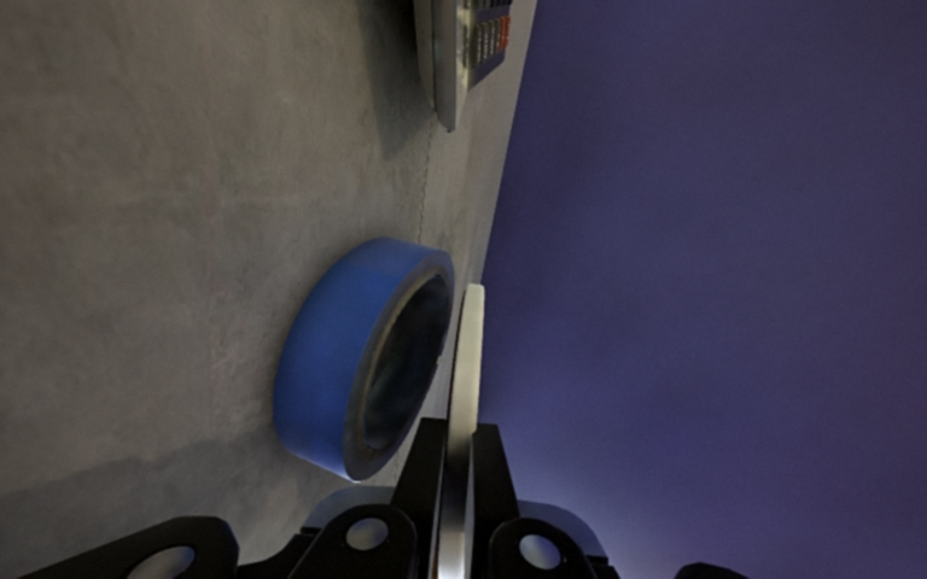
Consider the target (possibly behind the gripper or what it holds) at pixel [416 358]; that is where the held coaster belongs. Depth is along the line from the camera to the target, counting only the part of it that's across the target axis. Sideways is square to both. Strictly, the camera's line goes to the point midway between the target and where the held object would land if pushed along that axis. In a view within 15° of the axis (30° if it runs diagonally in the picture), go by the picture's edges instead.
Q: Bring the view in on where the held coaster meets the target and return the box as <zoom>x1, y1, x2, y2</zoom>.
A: <zoom>120, 99, 600, 579</zoom>
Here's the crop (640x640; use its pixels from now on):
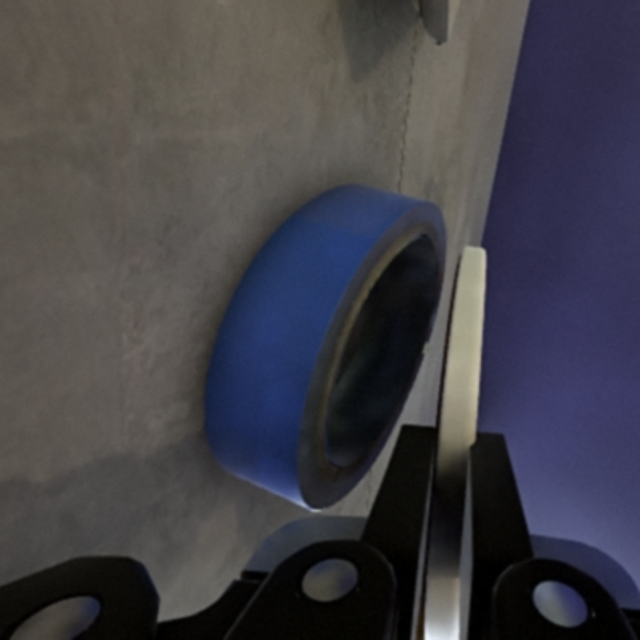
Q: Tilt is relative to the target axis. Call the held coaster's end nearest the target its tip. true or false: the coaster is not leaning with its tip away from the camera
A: true
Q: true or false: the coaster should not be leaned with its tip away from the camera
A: false
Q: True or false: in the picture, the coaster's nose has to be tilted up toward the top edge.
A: True
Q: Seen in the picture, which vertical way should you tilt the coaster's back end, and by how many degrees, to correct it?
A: Down, 13°
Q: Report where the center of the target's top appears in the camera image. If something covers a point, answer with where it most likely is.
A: (395, 346)
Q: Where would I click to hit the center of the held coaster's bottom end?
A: (448, 411)
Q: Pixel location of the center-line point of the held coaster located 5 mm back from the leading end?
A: (464, 412)
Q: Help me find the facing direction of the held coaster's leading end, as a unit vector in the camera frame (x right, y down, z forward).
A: [-1.00, -0.08, 0.06]
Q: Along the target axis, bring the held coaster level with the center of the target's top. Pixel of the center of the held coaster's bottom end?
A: (384, 387)
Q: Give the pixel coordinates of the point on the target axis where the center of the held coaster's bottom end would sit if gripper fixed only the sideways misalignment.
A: (459, 368)
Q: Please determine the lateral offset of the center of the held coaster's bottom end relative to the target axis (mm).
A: 14.0 mm
